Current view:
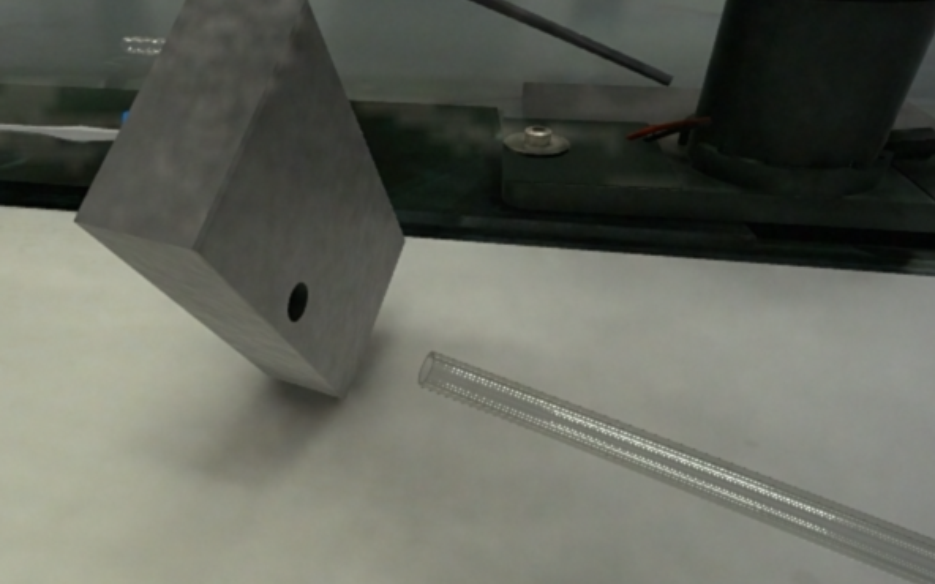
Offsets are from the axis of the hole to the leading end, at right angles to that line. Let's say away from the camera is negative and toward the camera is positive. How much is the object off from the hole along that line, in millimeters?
+6 mm
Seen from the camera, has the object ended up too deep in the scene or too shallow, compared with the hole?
Too shallow
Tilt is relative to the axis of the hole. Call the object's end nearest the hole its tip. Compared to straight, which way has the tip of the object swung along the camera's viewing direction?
Away from the camera
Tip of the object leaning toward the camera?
No
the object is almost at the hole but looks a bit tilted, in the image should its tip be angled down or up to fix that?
its tip should be angled down.
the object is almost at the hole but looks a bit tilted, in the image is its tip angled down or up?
its tip is angled up.
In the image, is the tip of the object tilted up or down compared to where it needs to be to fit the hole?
up
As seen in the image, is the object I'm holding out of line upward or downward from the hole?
downward
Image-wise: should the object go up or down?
Up
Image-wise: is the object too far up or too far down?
Too far down
